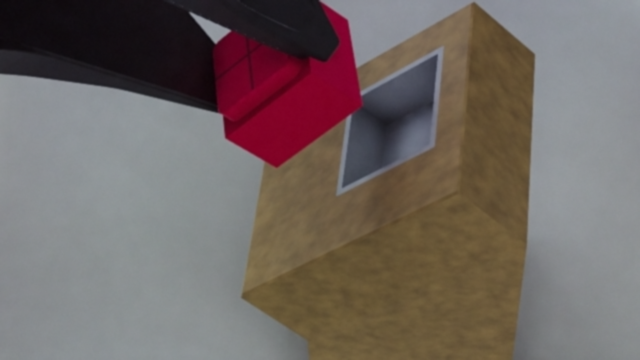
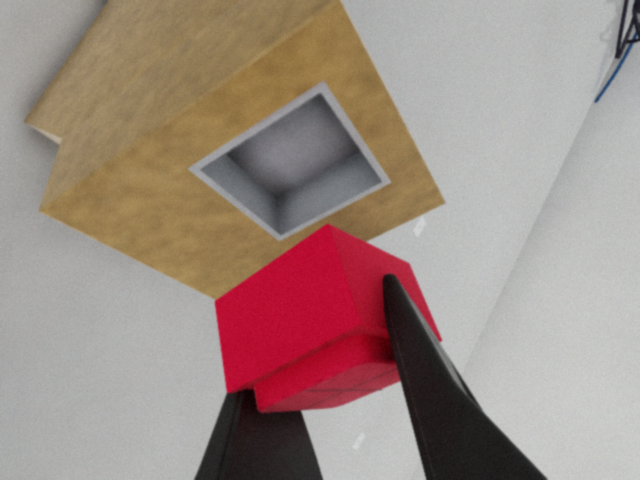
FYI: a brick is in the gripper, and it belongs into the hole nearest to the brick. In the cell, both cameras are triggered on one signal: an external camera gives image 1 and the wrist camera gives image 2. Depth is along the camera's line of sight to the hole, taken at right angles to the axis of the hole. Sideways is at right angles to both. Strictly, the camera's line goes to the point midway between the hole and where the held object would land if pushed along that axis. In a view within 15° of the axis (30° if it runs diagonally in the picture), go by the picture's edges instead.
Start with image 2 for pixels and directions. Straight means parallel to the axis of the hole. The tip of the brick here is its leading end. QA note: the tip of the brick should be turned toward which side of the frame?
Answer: Right
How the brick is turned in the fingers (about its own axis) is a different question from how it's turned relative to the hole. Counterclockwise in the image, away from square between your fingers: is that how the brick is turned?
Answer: Yes
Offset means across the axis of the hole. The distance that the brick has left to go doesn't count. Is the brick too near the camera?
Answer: No
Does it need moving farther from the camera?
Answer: No.
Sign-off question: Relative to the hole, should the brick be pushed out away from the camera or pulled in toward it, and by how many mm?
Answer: In toward the camera, 7 mm
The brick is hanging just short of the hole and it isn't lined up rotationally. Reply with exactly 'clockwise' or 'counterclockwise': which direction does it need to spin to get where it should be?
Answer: clockwise
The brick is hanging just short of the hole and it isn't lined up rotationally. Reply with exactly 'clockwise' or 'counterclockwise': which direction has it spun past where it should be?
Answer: counterclockwise
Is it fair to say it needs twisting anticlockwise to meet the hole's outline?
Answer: No
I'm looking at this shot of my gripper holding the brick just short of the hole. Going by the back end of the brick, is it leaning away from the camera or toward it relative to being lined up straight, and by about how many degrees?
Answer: Away from the camera, 6°
